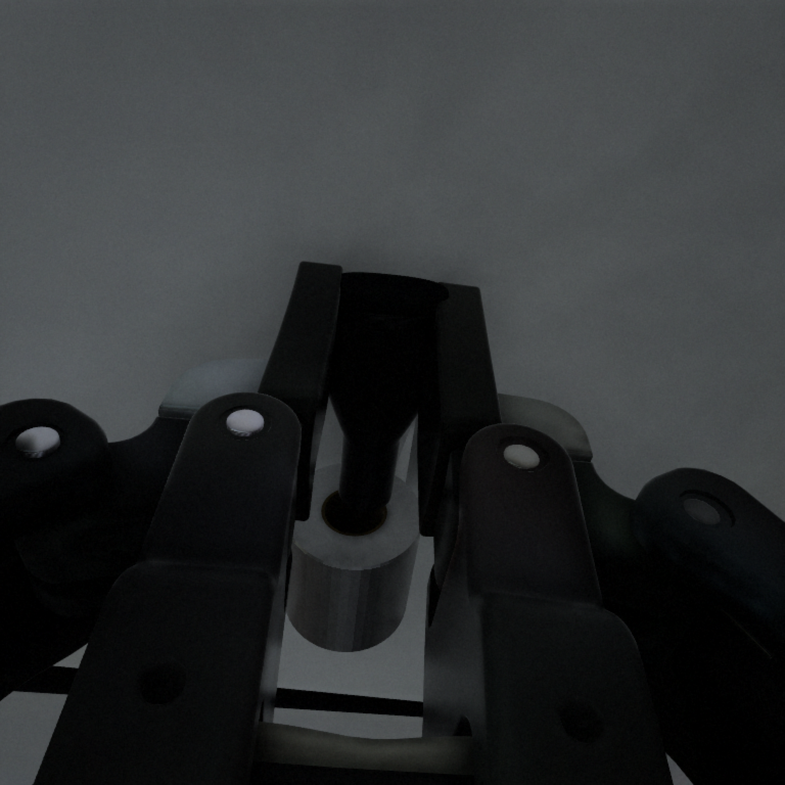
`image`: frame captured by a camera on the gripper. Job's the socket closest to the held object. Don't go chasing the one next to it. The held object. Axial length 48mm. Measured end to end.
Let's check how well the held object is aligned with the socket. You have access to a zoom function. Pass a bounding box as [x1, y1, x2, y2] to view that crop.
[230, 230, 590, 590]
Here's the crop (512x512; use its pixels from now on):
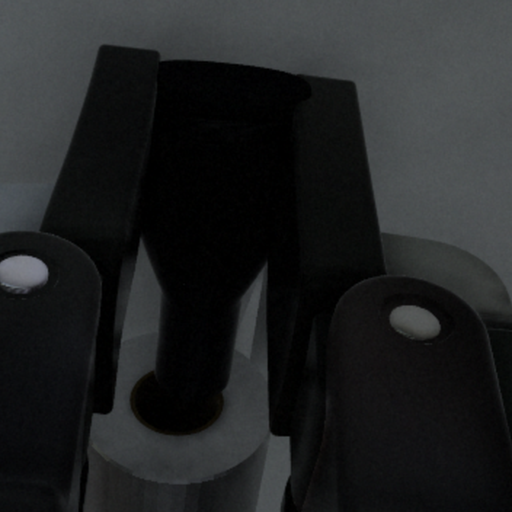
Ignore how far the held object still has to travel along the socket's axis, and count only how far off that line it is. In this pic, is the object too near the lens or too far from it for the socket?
Too near
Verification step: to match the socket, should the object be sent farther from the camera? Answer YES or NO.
YES
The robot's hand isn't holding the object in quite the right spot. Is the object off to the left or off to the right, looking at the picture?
It's off to the right.
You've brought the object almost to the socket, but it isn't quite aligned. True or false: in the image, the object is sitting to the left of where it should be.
False
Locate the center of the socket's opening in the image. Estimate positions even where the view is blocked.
(176, 399)
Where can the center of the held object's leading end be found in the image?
(192, 373)
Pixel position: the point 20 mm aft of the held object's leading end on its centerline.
(205, 267)
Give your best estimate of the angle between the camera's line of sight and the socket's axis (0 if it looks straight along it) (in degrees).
42
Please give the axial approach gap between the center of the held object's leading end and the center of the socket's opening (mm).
11
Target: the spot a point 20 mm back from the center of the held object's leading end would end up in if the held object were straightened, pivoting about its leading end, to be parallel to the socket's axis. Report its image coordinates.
(204, 266)
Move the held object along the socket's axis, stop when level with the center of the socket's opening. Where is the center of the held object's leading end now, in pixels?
(186, 425)
